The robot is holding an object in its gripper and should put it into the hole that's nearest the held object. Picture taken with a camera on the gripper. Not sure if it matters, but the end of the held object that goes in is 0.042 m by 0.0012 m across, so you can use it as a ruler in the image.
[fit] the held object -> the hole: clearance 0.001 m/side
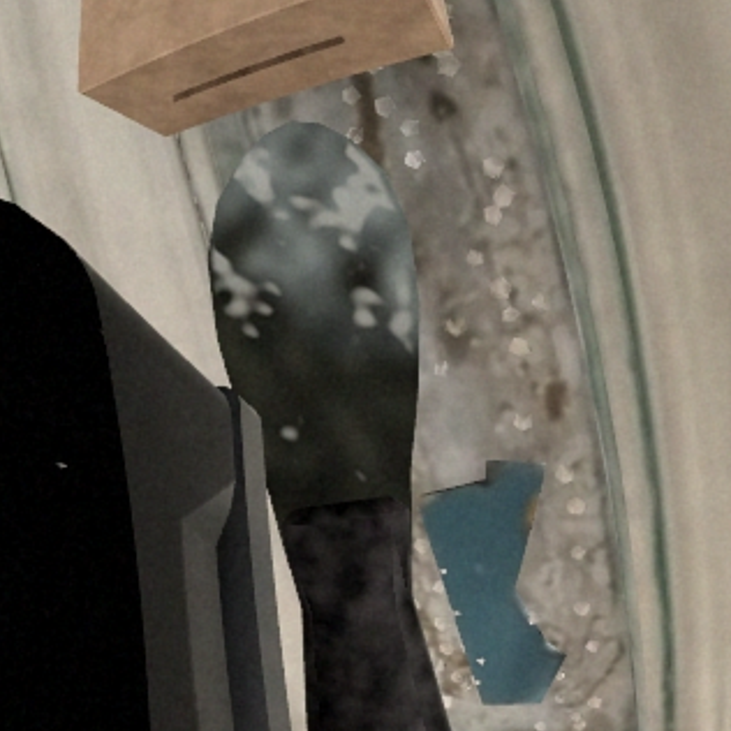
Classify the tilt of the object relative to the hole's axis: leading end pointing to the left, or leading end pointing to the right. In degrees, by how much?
0 degrees
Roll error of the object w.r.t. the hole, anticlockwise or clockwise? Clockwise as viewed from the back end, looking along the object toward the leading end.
clockwise
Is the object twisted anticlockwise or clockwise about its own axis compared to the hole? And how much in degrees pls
clockwise, 15 degrees
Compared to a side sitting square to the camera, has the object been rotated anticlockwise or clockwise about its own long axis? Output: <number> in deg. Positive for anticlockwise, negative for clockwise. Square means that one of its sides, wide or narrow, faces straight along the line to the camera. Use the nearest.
8
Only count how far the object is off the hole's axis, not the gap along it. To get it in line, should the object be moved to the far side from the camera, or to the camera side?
To the camera side, 2.6 mm.
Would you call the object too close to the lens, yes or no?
No
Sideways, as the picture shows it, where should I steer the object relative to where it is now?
Further left
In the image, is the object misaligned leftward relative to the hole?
No
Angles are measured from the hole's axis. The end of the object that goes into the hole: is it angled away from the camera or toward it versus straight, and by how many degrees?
Away from the camera, 4°
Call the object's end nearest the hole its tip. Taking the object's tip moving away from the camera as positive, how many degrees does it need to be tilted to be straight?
-4°
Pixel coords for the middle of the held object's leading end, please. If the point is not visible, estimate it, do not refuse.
(292, 121)
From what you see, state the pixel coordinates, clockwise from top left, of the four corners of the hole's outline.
(164, 98), (341, 35), (346, 42), (172, 103)
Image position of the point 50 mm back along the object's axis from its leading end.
(319, 348)
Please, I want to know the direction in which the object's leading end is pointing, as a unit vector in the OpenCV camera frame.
[-0.14, -0.98, 0.14]
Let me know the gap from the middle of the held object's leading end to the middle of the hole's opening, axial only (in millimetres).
12.7 mm
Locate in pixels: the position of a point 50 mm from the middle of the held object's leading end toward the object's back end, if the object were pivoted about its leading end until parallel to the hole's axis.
(319, 350)
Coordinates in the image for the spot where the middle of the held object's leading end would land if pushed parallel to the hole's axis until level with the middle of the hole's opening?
(286, 71)
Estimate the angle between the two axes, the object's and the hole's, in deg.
4 degrees
